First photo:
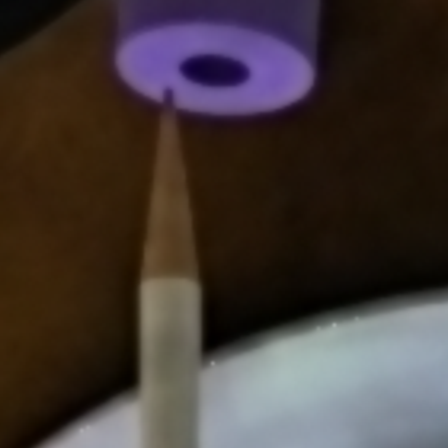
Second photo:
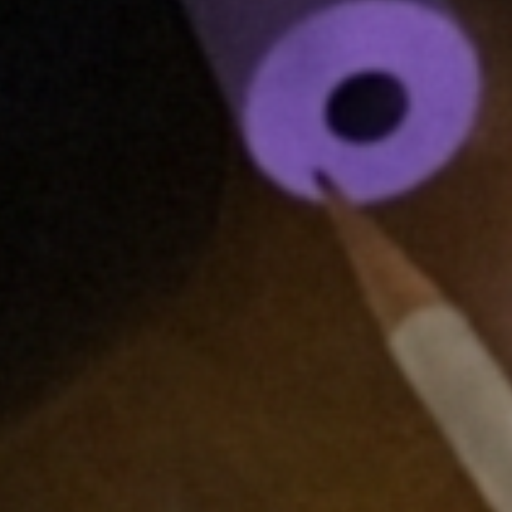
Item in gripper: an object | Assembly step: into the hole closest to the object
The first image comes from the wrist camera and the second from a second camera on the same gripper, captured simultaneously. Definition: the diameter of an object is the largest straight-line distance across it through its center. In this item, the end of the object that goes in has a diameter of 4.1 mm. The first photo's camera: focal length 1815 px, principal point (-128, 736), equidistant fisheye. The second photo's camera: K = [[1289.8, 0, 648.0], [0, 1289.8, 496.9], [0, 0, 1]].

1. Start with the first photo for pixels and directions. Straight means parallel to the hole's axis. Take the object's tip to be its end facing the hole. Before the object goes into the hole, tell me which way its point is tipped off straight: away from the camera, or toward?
Toward

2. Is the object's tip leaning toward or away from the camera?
It's leaning toward the camera.

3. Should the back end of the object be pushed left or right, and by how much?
Left, 5°

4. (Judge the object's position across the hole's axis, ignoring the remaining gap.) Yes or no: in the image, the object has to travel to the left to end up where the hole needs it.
No

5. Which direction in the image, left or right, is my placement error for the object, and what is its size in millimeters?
Left, 5 mm

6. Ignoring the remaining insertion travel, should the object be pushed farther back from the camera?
Yes.

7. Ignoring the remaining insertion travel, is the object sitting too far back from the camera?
No.
